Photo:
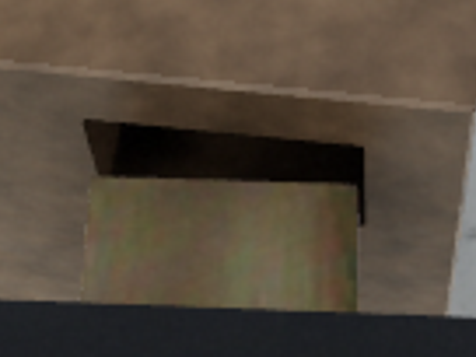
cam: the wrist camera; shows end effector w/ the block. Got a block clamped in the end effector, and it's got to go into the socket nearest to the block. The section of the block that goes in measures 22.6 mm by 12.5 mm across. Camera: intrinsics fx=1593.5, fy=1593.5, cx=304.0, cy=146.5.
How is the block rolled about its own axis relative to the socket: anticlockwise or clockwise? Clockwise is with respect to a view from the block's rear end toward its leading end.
clockwise
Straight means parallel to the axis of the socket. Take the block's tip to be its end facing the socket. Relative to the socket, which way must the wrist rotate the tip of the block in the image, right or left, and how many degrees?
Right, 7.0 degrees
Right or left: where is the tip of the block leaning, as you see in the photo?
left
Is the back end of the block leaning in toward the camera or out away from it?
away
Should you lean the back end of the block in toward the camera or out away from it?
toward
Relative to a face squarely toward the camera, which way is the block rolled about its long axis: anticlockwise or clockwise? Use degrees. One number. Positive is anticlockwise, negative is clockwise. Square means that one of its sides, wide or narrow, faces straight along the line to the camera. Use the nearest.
0.6
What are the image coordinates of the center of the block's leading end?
[225, 209]
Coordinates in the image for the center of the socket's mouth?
[228, 174]
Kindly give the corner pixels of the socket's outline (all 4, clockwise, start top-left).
[81, 118], [366, 146], [364, 226], [103, 200]
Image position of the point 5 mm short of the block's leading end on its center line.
[223, 262]
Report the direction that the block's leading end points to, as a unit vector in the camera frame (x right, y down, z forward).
[0.01, -0.89, 0.45]
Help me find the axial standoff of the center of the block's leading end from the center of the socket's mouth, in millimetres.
3.5
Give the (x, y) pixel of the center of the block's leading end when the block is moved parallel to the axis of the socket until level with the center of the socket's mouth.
[231, 174]
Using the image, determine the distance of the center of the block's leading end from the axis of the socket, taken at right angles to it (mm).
0.3
